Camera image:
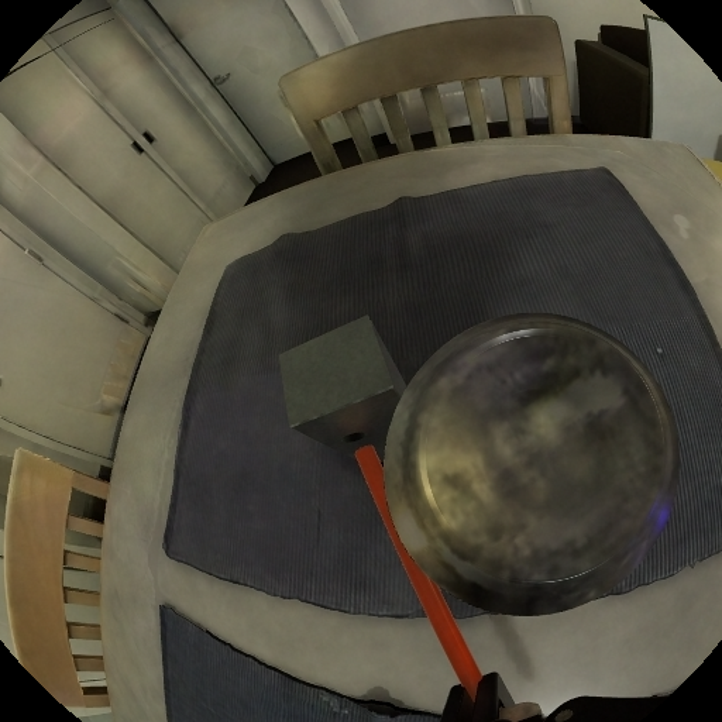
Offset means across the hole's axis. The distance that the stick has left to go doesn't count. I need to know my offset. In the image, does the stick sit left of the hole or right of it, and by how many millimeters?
Right of it, 3 mm
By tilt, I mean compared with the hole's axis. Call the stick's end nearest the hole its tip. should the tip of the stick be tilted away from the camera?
no
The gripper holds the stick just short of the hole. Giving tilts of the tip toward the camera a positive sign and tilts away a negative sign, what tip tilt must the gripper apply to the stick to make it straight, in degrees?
+4°
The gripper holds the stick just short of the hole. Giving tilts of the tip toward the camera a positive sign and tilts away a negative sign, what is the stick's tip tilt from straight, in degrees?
-4°
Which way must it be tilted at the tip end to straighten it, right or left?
right
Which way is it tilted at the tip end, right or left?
left
